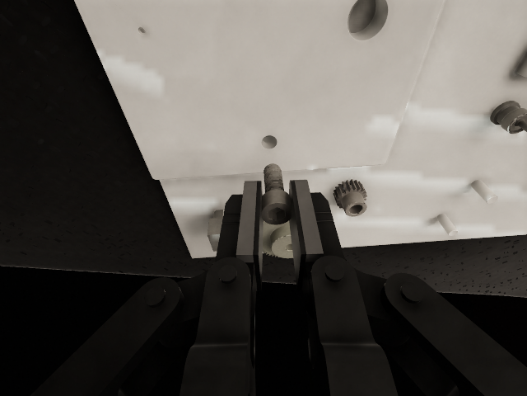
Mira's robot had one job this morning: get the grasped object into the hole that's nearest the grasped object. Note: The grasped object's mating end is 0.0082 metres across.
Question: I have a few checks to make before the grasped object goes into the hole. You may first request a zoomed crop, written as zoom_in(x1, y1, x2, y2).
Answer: zoom_in(180, 90, 350, 260)
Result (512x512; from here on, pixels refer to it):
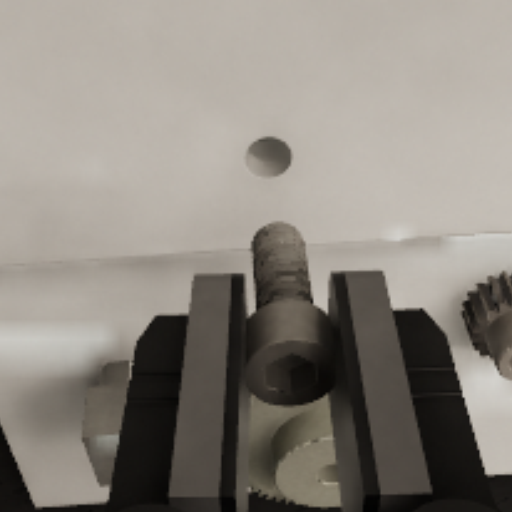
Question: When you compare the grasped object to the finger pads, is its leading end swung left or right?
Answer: Left
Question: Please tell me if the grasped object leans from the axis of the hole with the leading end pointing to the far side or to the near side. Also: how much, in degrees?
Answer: Far side, 1°
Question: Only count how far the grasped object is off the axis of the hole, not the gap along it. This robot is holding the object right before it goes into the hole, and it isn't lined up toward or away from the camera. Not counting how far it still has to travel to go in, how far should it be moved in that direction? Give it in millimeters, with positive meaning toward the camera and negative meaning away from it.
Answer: -6.6 mm
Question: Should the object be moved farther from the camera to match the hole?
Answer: Yes
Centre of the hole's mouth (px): [268, 158]
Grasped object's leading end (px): [277, 243]
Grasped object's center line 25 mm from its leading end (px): [290, 358]
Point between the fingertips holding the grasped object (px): [289, 357]
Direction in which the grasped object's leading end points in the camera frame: [-0.04, -0.69, 0.73]
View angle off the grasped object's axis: 38°
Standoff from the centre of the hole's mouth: 34.5 mm
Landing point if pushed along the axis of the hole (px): [262, 128]
